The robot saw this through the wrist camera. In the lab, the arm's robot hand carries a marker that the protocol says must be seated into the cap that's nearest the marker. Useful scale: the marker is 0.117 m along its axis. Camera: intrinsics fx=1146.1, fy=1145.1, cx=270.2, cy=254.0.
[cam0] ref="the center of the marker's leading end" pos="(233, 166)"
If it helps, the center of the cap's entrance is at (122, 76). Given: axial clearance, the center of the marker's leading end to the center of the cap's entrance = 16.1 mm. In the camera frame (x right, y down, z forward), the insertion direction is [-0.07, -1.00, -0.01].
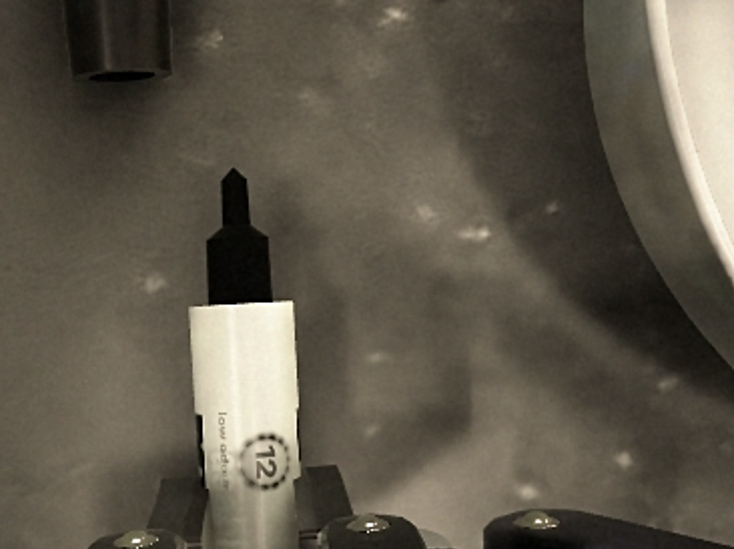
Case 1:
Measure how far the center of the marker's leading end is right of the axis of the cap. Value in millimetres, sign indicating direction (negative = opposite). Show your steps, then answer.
Leading end at (233, 166), cap at (122, 76)
Gap along the axis ≈ 16.1 mm
Pushed straight in, it lands at (225, 61)
Its miss has a component of 104.2 px right
Scale that way ≈ 6.44 px/mm
Offset = 104.2 / 6.44 = 16.2 mm
Answer: +16.2

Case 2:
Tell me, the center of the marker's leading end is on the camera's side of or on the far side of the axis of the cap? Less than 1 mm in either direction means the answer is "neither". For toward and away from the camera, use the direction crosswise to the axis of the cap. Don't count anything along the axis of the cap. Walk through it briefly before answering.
Leading end at (233, 166), cap at (122, 76)
Gap along the axis ≈ 16.1 mm
Pushed straight in, it lands at (225, 61)
Its miss has a component of 8.8 px towards the camera
Scale that way ≈ 1.01 px/mm
Offset = 8.8 / 1.01 = 8.7 mm
Answer: Camera's side
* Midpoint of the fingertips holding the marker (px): (253, 539)
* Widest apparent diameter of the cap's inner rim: 66 px
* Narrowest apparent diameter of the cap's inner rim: 10 px
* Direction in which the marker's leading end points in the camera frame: [-0.06, -1.00, 0.05]
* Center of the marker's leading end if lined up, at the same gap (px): (129, 177)
